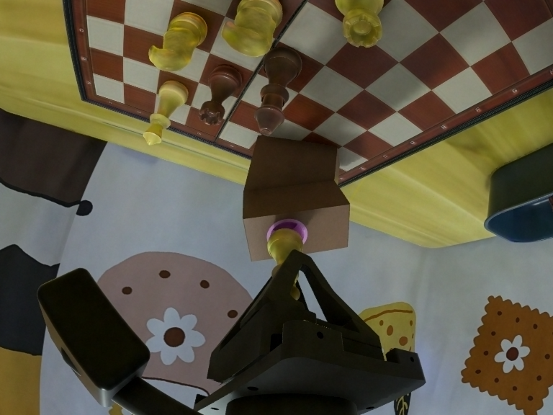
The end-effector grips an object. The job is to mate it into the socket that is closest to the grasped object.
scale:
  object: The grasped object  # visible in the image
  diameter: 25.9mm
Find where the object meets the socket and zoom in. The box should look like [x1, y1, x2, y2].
[250, 200, 350, 300]
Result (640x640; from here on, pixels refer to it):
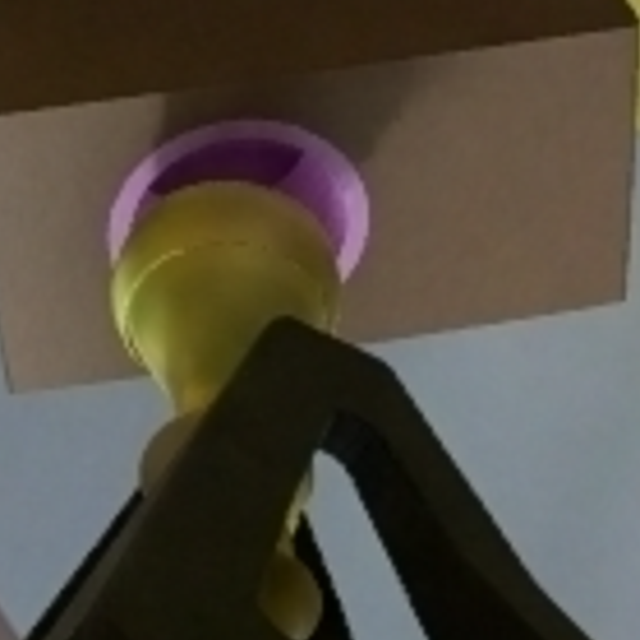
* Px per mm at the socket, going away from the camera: 6.7
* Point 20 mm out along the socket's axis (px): (262, 336)
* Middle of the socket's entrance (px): (239, 231)
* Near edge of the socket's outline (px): (220, 141)
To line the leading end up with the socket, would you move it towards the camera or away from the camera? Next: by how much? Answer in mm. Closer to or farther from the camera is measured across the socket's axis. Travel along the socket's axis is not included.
Away, 3.0 mm
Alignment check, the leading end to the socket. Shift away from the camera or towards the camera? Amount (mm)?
Away, 3.0 mm
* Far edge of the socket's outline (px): (257, 315)
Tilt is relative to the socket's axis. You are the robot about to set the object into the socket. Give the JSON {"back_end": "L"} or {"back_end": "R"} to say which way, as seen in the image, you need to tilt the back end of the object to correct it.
{"back_end": "R"}
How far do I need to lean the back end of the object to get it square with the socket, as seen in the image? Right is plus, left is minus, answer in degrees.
7°
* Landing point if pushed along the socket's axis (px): (216, 215)
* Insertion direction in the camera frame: [-0.10, -0.49, 0.87]
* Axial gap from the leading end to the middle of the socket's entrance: 10.0 mm
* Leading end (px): (227, 266)
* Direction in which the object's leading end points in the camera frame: [0.03, -0.51, 0.86]
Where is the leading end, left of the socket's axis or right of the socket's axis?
Left
